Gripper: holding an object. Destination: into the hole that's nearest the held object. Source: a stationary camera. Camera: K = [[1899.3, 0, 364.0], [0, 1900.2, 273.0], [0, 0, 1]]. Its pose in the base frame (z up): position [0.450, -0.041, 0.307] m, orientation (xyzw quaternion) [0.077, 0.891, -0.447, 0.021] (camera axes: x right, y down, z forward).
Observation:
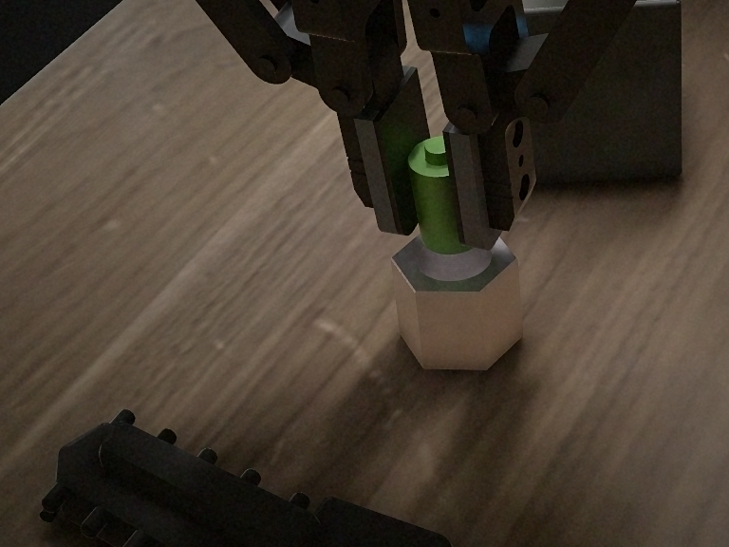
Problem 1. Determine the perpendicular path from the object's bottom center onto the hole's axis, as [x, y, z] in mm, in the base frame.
[0.9, 4.5, 0.0]
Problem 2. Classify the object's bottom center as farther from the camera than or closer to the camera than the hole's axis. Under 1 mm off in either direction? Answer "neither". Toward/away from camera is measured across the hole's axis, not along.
Farther
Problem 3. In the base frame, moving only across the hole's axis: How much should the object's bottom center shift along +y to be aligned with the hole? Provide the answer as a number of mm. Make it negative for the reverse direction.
4.5
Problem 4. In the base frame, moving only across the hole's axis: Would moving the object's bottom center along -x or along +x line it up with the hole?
+x
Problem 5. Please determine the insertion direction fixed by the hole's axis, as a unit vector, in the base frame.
[0.00, 0.00, -1.00]
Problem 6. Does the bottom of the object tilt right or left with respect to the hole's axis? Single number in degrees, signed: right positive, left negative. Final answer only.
3
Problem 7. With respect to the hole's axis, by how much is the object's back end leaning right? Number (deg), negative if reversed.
-3
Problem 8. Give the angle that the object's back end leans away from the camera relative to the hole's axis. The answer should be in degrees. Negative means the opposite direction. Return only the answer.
-3
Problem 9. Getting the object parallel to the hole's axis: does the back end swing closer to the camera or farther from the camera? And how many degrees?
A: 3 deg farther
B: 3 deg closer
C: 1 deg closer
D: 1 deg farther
A
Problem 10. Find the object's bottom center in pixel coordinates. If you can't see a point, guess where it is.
(453, 234)
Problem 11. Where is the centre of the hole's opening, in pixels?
(453, 257)
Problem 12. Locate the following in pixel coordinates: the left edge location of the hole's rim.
(415, 261)
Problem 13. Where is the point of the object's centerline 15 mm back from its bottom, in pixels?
(445, 187)
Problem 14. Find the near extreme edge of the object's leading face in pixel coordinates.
(455, 254)
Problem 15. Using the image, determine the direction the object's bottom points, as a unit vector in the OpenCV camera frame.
[0.15, 0.75, 0.64]
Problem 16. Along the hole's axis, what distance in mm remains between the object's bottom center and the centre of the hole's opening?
3.9 mm
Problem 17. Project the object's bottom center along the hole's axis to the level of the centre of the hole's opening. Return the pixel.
(454, 246)
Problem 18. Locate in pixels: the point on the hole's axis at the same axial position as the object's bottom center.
(452, 245)
